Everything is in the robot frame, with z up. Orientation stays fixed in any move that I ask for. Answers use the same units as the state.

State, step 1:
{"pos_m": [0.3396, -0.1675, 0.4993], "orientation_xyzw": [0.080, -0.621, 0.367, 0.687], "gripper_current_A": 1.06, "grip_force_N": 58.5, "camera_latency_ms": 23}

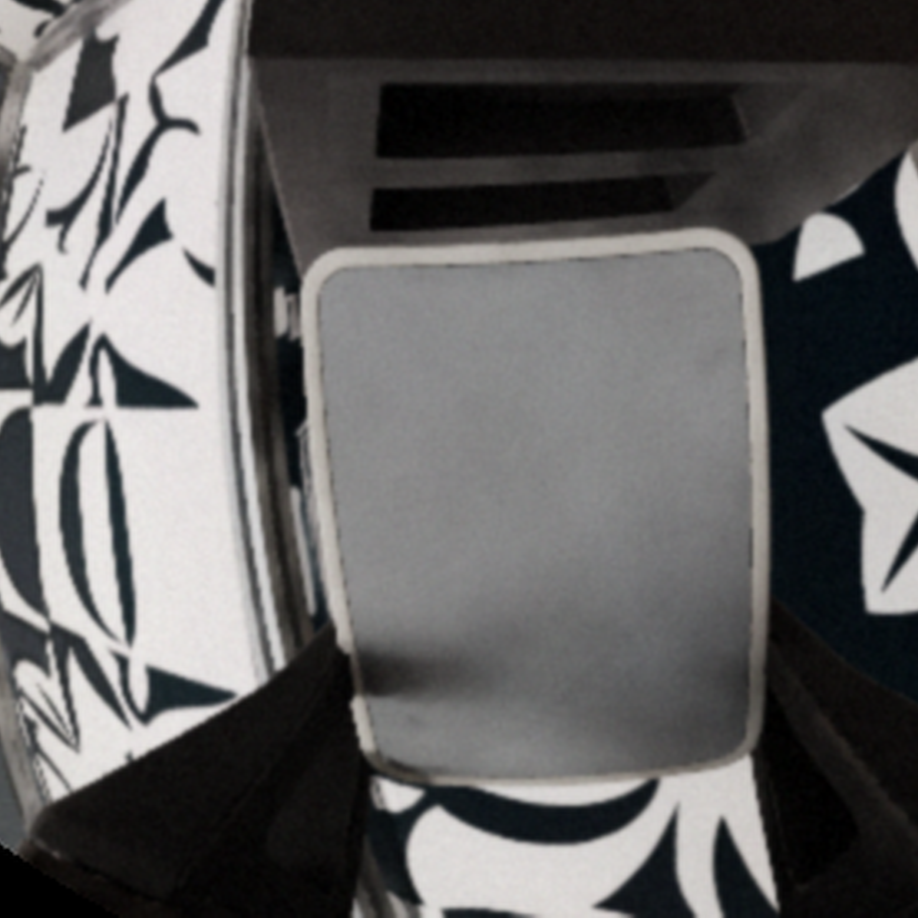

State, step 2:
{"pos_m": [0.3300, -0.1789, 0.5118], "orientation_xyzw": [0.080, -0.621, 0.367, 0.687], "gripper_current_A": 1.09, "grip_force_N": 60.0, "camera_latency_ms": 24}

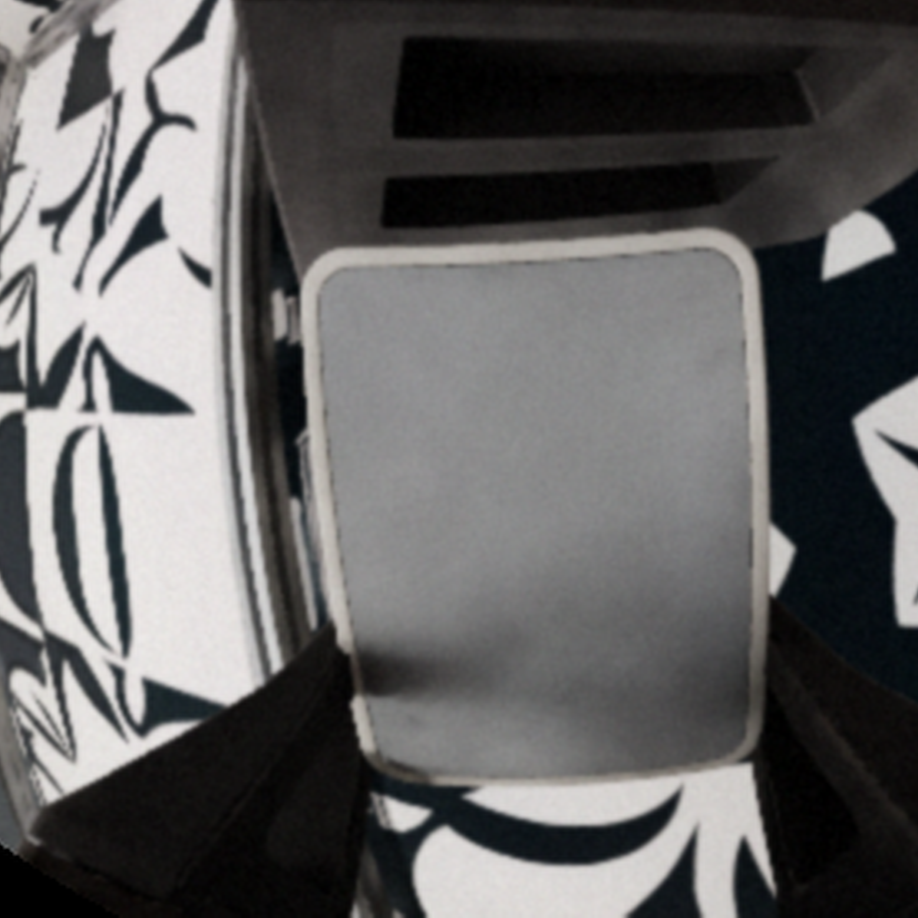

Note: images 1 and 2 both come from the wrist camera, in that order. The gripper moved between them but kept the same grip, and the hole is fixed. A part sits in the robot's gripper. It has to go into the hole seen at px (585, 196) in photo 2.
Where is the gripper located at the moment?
[0.3300, -0.1789, 0.5118]
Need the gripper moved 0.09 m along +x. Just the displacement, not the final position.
[0.0900, 0.0000, 0.0000]
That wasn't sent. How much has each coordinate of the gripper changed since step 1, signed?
[-0.0096, -0.0114, 0.0125]
